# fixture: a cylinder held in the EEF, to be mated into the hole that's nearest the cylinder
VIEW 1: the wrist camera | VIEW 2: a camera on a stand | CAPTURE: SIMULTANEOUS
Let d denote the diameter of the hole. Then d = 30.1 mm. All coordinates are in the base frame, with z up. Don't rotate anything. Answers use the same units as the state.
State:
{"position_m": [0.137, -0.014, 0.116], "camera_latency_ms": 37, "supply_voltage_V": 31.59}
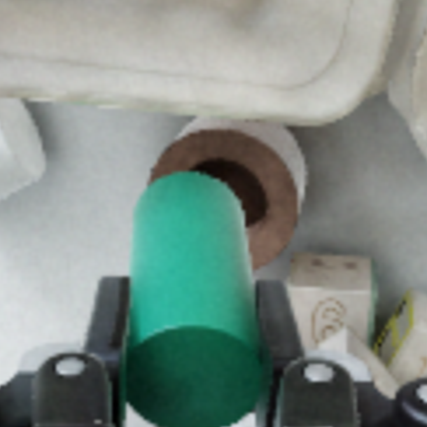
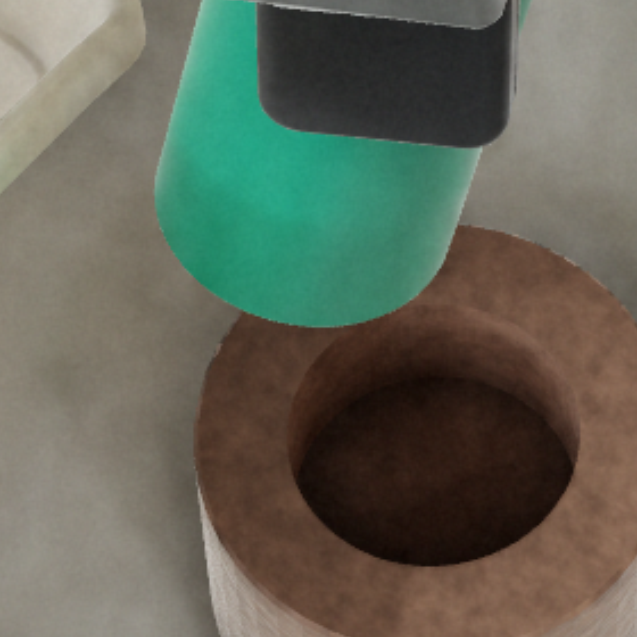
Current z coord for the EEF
0.116
